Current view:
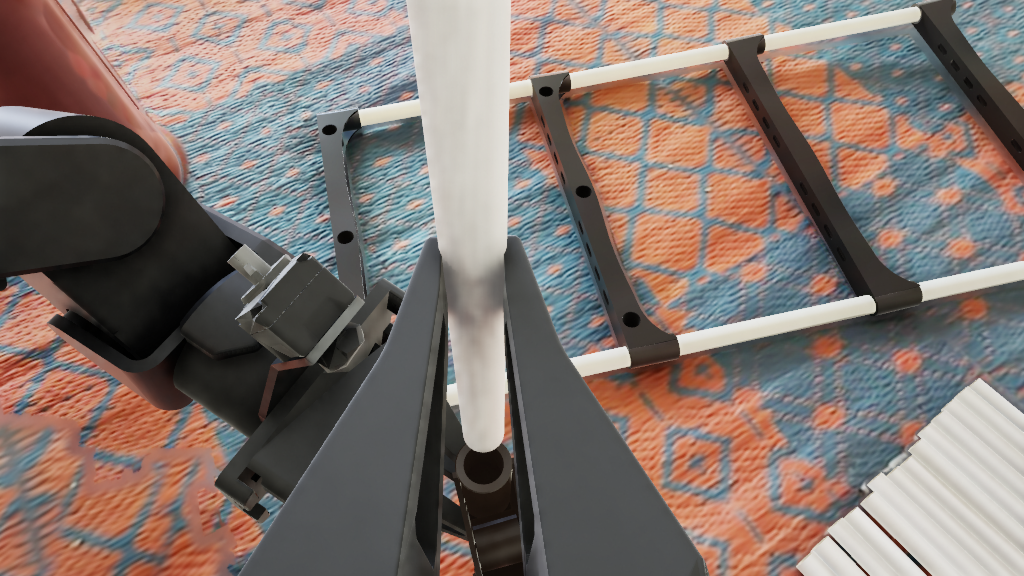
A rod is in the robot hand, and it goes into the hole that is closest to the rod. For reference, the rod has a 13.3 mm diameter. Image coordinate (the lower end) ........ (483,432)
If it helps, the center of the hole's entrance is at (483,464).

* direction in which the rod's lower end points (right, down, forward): [-0.01, 0.52, 0.85]
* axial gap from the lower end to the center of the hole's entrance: 13 mm
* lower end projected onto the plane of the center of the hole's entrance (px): (484,446)
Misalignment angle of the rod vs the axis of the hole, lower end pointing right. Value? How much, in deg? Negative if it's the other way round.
0
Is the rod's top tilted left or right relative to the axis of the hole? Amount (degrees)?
0°
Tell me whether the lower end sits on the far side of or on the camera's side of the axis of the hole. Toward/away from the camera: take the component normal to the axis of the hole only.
far side
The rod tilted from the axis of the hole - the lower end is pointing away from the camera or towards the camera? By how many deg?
away, 1°
